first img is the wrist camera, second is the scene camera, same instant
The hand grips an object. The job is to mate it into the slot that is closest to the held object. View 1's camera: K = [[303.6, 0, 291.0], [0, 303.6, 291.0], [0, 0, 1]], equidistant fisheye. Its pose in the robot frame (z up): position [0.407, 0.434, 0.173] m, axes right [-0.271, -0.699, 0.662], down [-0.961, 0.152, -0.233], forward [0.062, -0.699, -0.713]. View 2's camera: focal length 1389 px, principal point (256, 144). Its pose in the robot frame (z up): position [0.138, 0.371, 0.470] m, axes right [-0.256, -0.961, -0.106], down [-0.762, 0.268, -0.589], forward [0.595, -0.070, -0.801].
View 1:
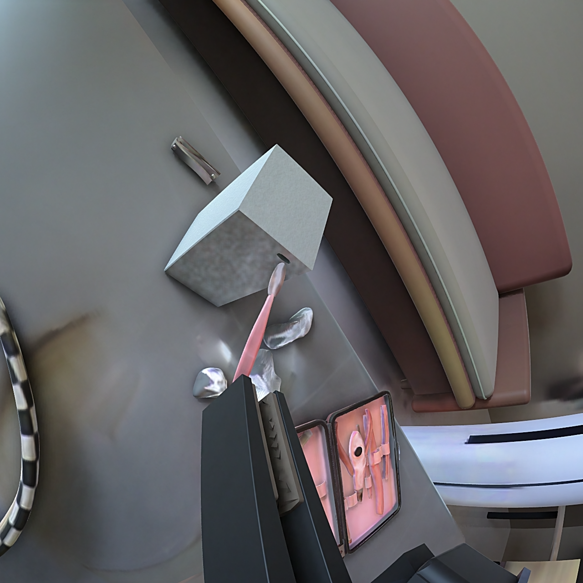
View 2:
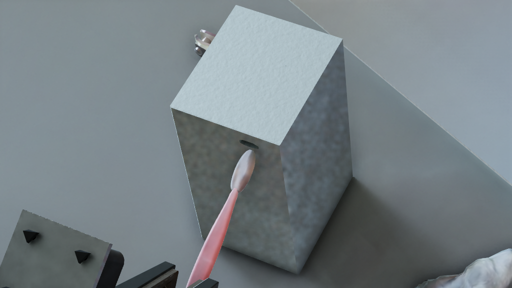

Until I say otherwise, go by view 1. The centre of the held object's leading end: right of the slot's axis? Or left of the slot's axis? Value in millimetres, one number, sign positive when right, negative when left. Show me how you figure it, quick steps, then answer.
Leading end at (283, 263), slot at (283, 258)
Gap along the axis ≈ 1.3 mm
Pushed straight in, it lands at (283, 261)
Its miss has a component of 1.1 px right
Scale that way ≈ 2.21 px/mm
Offset = 1.1 / 2.21 = 0.5 mm
Final answer: 0.5
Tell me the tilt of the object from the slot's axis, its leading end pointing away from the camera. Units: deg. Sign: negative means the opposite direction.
-11
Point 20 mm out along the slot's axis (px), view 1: (270, 295)
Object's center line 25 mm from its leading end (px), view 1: (264, 314)
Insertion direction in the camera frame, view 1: [0.26, -0.82, 0.51]
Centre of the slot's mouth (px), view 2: (249, 144)
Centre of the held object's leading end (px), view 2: (251, 151)
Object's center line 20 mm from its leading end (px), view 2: (231, 200)
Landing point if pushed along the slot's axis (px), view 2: (253, 148)
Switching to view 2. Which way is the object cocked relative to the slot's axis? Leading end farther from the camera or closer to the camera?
Closer
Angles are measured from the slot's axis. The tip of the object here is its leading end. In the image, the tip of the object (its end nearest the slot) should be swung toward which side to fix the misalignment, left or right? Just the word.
right
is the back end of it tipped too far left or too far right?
right
